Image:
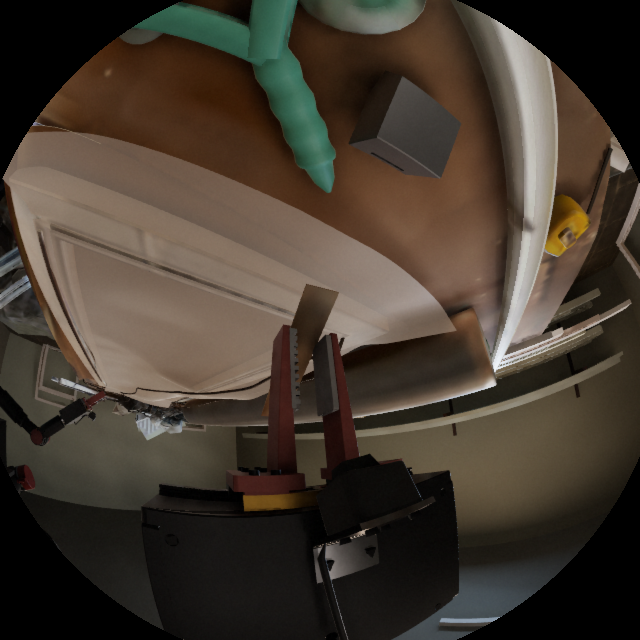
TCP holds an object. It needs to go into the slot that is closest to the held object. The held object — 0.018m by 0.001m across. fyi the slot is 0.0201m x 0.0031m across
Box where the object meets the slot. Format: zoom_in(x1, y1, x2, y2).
zoom_in(230, 120, 550, 440)
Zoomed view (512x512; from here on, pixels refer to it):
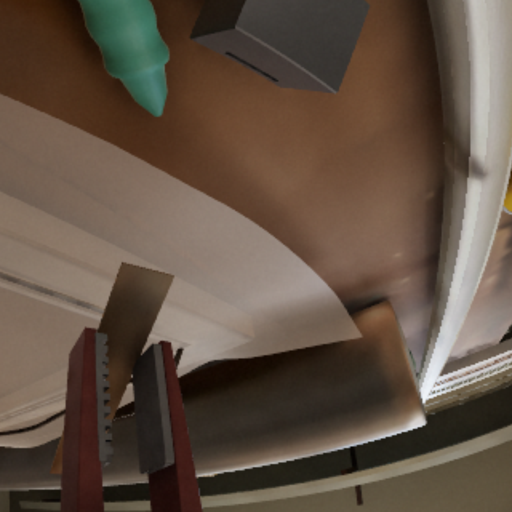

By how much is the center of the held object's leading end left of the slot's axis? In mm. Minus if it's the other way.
6.2

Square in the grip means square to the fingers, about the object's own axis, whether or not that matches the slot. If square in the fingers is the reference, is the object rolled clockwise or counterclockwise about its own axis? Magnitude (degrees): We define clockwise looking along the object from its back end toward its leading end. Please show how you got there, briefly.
Across its leading end, its midline runs from (122, 262) to (174, 275)
Square in the fingers, that would run from (122, 263) to (173, 275)
So it's rolled about 1° counterclockwise
Answer: counterclockwise, 1°

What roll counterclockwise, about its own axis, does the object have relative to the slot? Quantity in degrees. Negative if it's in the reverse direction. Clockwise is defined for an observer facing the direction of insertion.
3

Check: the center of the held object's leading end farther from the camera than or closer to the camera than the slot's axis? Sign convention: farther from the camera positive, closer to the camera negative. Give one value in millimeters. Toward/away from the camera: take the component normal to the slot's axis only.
-9.8

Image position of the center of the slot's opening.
(252, 66)

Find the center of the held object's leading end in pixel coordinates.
(148, 269)

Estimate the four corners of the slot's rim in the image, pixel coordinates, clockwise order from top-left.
(223, 52), (228, 52), (279, 81), (274, 80)

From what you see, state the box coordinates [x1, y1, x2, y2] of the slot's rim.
[223, 52, 279, 81]

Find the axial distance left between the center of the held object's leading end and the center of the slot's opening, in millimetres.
72.2 mm

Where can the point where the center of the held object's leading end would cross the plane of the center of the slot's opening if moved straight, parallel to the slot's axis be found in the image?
(236, 51)
